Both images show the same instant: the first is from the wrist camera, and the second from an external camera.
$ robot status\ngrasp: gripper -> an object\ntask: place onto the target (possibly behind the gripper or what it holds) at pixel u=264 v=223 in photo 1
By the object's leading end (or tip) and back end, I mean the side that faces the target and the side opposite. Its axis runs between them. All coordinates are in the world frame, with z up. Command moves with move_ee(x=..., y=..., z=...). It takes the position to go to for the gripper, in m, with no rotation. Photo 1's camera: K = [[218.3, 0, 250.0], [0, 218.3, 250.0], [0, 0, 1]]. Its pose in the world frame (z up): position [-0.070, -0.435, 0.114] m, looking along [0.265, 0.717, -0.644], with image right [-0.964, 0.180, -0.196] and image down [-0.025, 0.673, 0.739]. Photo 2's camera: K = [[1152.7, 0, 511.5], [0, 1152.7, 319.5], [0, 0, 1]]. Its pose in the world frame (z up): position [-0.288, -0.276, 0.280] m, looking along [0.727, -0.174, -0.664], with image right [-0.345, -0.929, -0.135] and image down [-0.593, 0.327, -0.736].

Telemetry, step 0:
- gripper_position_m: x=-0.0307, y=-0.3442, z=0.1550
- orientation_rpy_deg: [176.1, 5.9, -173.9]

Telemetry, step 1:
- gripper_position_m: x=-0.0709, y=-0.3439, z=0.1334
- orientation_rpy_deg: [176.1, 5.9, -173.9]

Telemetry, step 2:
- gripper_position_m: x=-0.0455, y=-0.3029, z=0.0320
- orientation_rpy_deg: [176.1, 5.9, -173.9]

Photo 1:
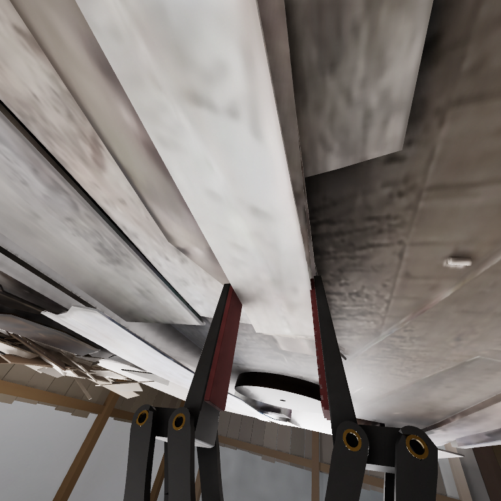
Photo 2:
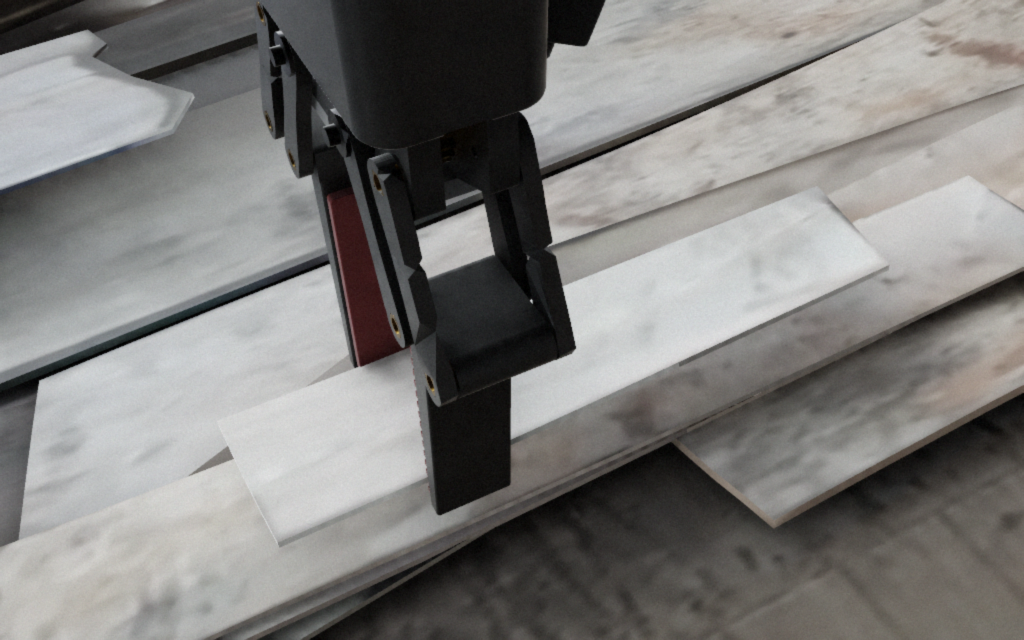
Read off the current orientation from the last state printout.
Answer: [176.1, 5.9, -173.9]

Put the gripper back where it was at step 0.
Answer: move_ee(x=-0.0307, y=-0.3442, z=0.1550)

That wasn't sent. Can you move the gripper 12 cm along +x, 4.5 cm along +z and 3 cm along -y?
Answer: move_ee(x=0.0745, y=-0.3329, z=0.0770)
